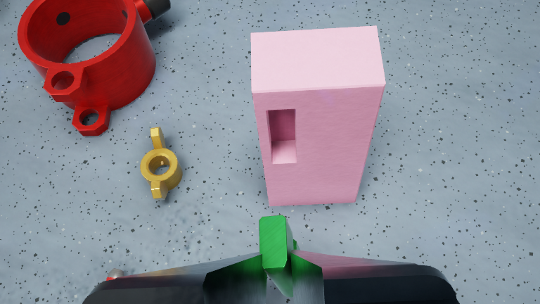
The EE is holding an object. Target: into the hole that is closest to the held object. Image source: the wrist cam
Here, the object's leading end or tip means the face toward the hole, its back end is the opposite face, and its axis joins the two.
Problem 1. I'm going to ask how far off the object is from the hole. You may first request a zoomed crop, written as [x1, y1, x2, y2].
[110, 4, 410, 304]
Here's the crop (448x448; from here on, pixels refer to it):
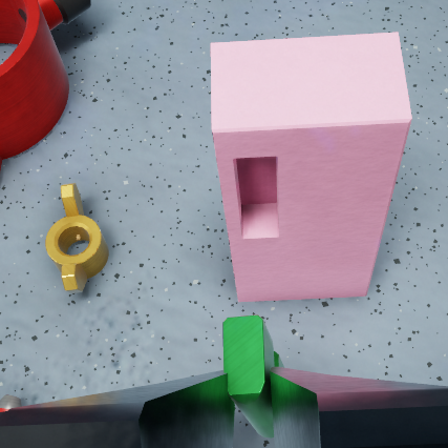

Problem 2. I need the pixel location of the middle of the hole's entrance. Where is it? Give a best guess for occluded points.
(258, 201)

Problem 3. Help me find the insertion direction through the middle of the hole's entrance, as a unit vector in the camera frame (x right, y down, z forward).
[-0.03, -0.89, 0.46]

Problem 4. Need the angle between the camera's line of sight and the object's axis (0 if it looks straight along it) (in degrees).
72 degrees

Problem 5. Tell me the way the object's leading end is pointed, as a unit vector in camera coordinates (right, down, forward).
[-0.03, -0.89, 0.46]

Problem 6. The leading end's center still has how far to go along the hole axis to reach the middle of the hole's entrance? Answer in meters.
0.043 m

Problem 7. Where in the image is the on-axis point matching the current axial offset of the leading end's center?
(264, 342)

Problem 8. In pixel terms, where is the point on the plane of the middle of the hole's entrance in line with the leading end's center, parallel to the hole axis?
(251, 203)

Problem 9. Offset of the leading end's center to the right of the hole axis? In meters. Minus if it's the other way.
-0.002

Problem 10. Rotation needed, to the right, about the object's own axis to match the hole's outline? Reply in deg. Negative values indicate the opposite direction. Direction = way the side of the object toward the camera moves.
7

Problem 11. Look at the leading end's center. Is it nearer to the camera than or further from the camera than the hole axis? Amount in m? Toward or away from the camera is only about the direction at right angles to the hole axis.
Further, 0.001 m

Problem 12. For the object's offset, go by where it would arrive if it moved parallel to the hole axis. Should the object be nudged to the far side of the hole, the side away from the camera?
No

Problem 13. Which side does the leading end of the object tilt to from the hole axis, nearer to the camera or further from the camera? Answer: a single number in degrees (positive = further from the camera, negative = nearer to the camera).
0

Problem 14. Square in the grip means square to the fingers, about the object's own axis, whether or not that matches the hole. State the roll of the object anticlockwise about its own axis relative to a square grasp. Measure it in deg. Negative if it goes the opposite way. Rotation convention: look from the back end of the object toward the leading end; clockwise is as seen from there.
6
